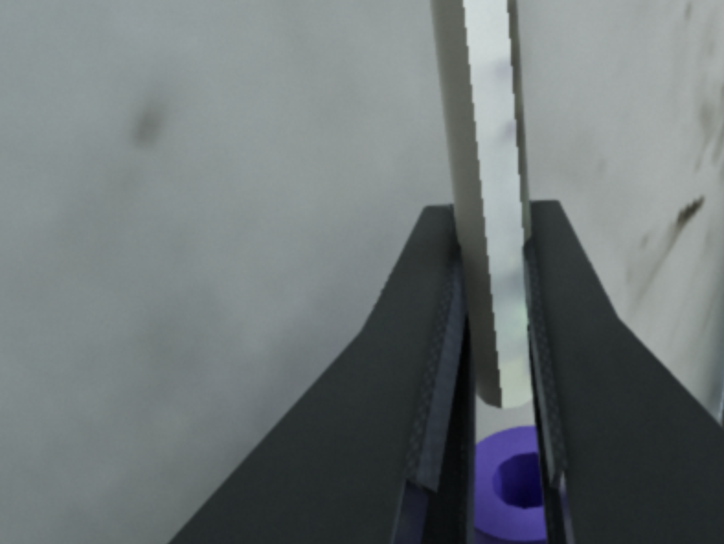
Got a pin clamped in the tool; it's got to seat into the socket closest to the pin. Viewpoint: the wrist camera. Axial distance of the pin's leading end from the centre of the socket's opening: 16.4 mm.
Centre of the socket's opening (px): (529, 479)
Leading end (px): (507, 382)
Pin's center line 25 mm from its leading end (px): (495, 249)
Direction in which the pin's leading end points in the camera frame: [0.03, 0.78, 0.63]
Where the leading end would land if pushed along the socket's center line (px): (514, 468)

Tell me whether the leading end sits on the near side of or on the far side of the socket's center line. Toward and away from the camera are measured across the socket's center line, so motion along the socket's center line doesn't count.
Far side

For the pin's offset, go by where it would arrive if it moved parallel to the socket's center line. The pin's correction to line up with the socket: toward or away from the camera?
Toward

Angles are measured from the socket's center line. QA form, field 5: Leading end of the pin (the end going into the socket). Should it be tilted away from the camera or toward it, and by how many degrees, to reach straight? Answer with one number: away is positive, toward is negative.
-8°

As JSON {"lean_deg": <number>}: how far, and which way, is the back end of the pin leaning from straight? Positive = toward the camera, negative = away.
{"lean_deg": 8}

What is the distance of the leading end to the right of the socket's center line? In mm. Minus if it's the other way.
-2.0
